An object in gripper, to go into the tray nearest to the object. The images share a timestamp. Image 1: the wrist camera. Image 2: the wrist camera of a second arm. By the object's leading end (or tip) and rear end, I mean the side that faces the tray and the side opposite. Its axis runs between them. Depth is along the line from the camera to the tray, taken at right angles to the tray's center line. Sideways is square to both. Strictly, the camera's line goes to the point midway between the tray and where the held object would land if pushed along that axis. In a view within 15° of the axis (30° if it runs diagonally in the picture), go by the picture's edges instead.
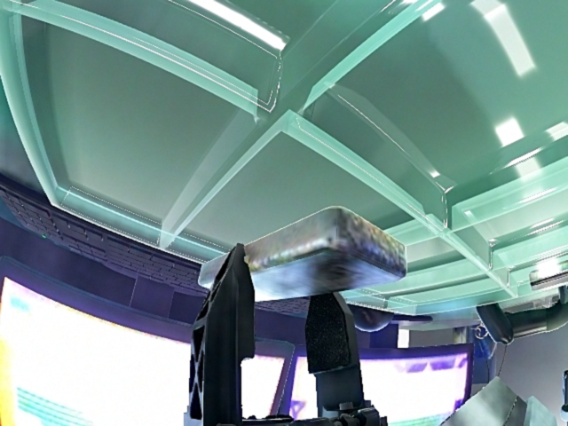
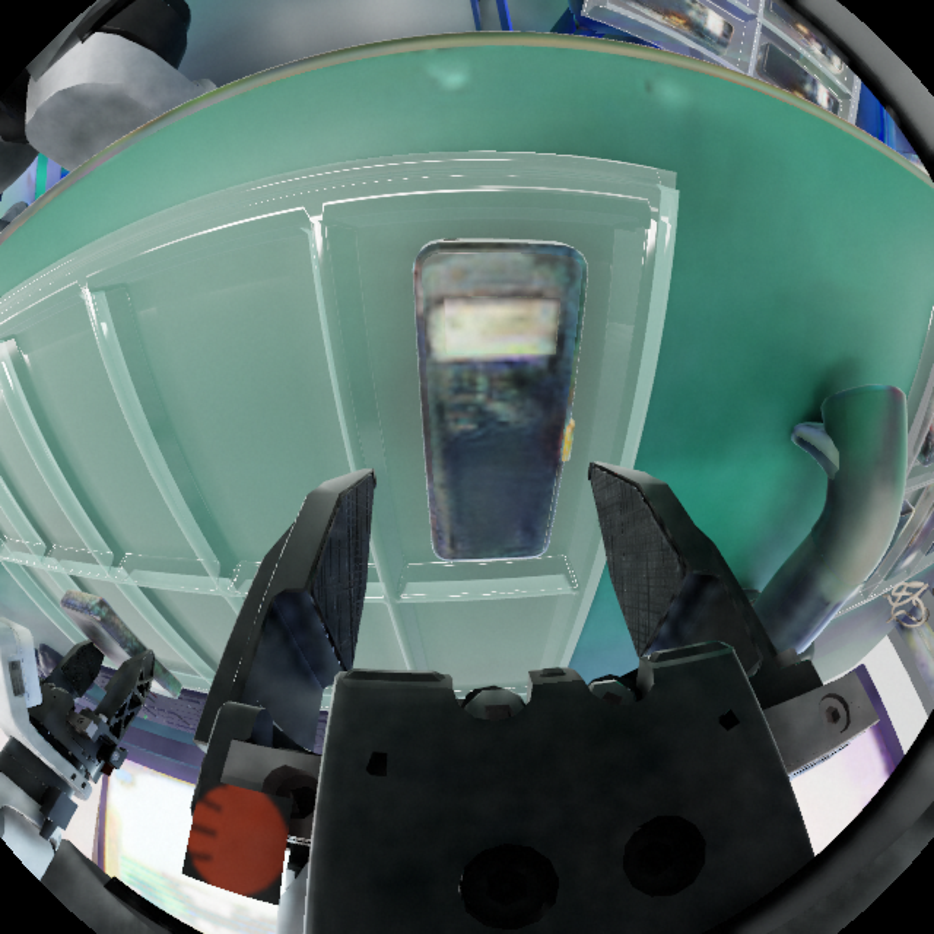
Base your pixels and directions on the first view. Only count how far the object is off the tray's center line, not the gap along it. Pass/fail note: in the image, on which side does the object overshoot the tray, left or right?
Right
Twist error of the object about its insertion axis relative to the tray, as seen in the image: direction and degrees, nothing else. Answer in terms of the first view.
clockwise 2.1°
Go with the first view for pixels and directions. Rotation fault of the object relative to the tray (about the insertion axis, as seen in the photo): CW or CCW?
CW
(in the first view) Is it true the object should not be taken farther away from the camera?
No
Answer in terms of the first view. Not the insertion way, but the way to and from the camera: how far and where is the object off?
6 mm too close to the camera
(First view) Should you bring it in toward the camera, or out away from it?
Out away from it
